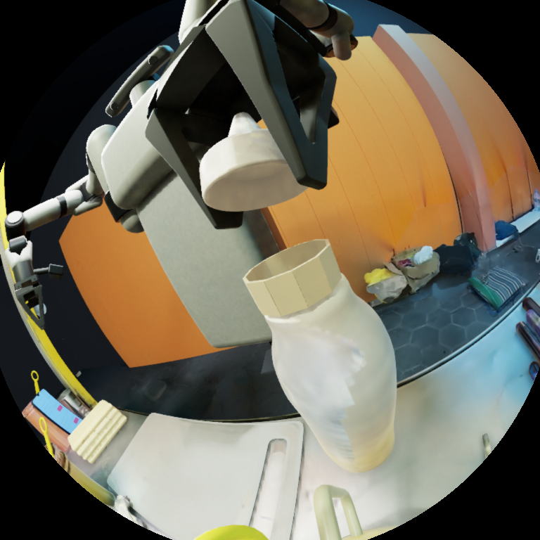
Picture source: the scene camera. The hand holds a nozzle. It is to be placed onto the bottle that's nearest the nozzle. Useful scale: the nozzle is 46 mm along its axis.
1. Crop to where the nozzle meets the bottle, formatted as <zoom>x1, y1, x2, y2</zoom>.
<zoom>130, 90, 380, 340</zoom>
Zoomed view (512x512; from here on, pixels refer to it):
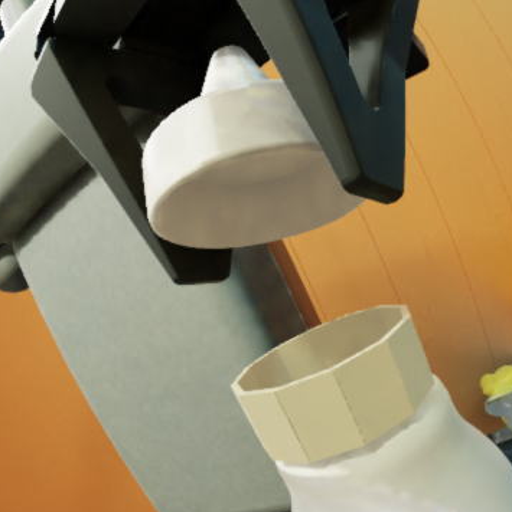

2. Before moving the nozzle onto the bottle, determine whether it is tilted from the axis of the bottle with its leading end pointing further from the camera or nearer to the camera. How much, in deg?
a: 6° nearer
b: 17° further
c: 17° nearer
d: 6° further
c

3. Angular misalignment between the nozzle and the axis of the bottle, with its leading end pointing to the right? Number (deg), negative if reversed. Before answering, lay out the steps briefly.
Leading end at [263, 212]
30 mm back along its center line: [243, 94]
If it were straight, that would be at [200, 87]
The difference has a component of 37.1 px to the right
At about 4.81 px/mm, that's 37.1 / 4.81 = 7.7 mm
Its back end leans asin(7.7 / 30) = 15° that way, so its leading end points to the left
Answer: -15
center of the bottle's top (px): [318, 344]
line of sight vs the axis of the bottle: 77°
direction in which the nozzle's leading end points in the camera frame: [0.16, 0.99, -0.02]
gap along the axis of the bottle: 28.2 mm
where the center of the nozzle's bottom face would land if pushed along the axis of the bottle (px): [325, 342]
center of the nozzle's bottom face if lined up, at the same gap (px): [257, 215]
